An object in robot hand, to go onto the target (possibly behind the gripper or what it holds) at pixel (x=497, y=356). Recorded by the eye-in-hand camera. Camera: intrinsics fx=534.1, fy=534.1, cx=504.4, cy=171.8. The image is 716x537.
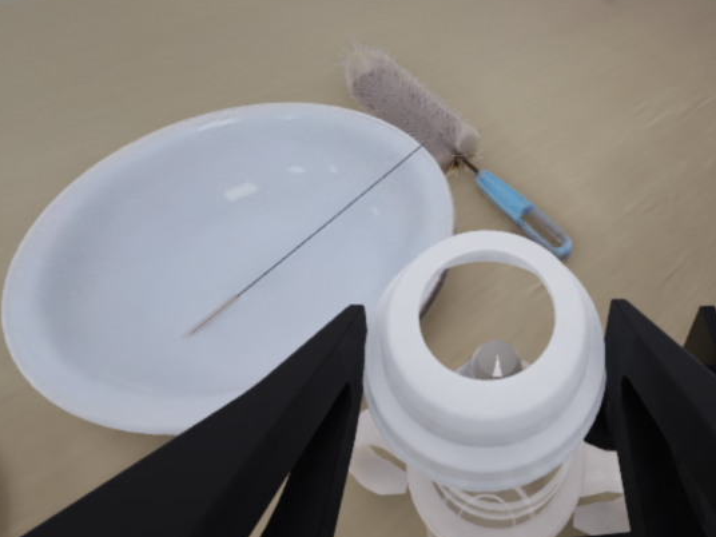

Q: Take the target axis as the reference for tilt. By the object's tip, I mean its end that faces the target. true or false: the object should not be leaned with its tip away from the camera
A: true
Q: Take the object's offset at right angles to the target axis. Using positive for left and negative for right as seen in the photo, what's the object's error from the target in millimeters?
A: +2.8 mm
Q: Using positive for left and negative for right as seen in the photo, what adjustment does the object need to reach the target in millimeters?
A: -2.8 mm
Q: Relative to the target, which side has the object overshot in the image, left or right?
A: Left
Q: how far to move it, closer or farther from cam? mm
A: farther, 5.9 mm
